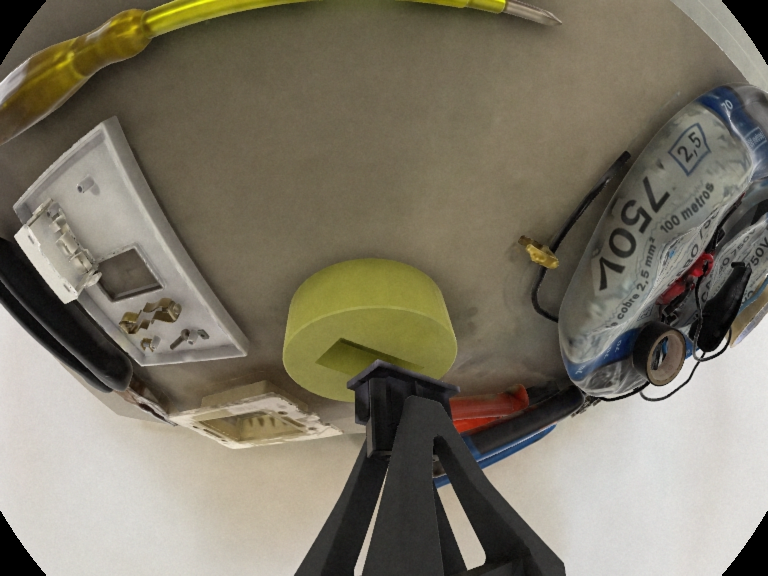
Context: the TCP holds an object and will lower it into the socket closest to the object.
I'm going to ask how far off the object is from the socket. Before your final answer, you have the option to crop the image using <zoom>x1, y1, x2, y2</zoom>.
<zoom>260, 210, 530, 480</zoom>
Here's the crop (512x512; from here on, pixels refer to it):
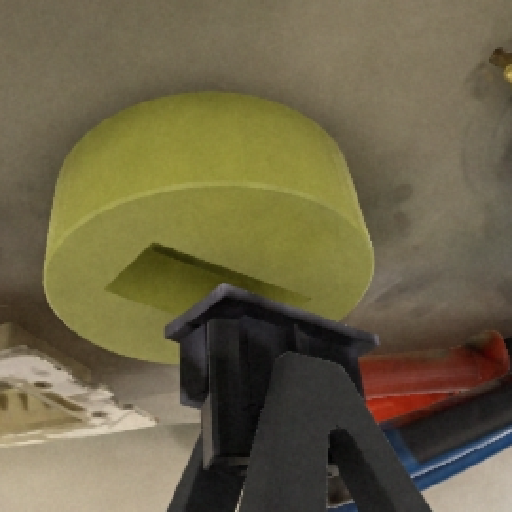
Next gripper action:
Shift the object 13 mm left and 10 mm away from the camera. Then guide it straight in.
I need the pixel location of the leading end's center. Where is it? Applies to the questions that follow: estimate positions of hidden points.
(276, 333)
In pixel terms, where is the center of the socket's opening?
(210, 296)
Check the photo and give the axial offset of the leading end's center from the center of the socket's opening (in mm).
16
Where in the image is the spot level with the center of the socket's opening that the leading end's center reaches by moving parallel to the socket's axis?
(266, 264)
